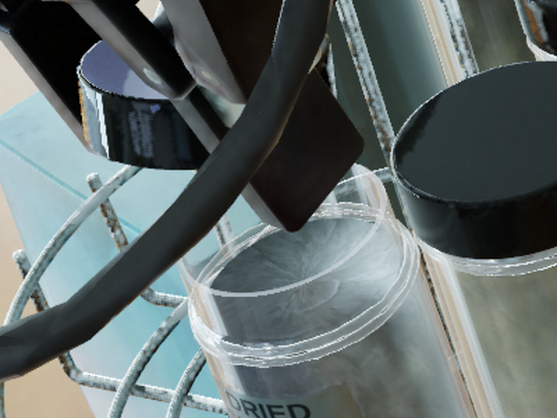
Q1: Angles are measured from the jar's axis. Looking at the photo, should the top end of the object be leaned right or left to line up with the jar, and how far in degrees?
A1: Left, 13°
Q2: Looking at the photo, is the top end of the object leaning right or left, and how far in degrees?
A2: Right, 13°
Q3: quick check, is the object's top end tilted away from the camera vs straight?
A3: yes
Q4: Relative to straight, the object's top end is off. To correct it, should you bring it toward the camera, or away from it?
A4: toward
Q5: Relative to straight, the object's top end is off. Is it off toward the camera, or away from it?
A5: away
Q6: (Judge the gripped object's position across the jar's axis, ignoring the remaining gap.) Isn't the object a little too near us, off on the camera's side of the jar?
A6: Yes
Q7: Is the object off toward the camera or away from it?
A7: toward
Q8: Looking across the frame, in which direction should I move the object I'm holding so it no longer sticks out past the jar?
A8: To the right.
